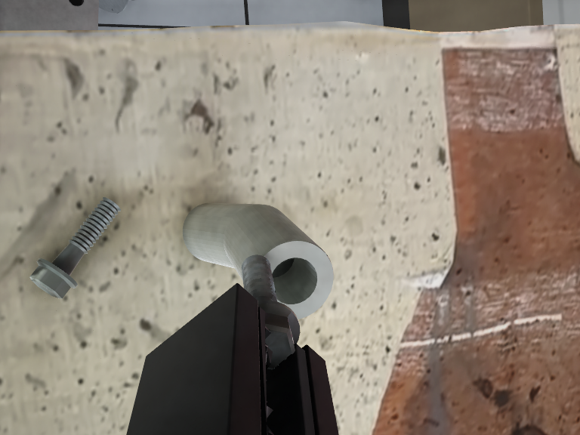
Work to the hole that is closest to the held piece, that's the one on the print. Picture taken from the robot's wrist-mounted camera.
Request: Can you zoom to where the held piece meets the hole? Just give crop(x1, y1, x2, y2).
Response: crop(140, 160, 380, 400)
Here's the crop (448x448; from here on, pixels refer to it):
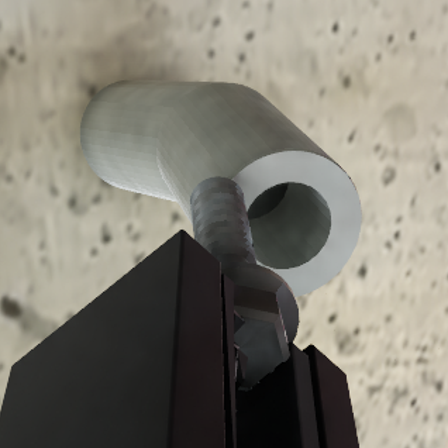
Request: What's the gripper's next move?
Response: Tilt the held piece's tail end 9.2° right and 8.9° up in the image, pivoting on its leading end. Shift the held piece 11 mm right and 6 mm down in the image. Then push it straight in.
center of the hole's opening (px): [287, 226]
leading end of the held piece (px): [217, 200]
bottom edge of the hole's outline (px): [287, 269]
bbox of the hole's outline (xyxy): [242, 181, 331, 269]
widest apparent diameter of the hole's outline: 93 px
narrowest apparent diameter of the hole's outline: 83 px
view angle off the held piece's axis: 28.4°
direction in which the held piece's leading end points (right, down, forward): [-0.12, -0.40, 0.91]
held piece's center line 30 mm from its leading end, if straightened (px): [274, 279]
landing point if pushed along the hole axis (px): [214, 196]
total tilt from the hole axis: 12.9°
